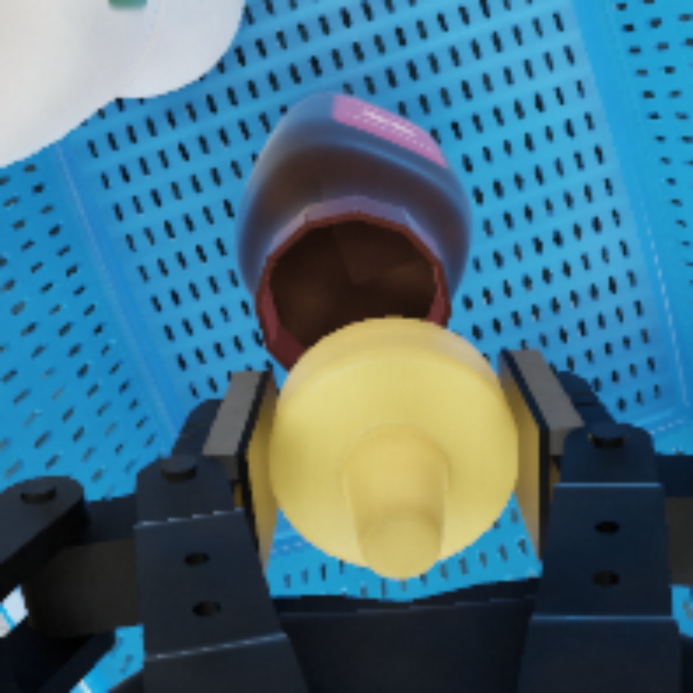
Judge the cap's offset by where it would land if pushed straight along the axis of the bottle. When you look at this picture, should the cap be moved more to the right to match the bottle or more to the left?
left

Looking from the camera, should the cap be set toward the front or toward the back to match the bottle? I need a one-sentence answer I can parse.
It should be set toward the front.

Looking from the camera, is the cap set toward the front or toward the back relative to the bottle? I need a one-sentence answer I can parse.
It is set toward the back.
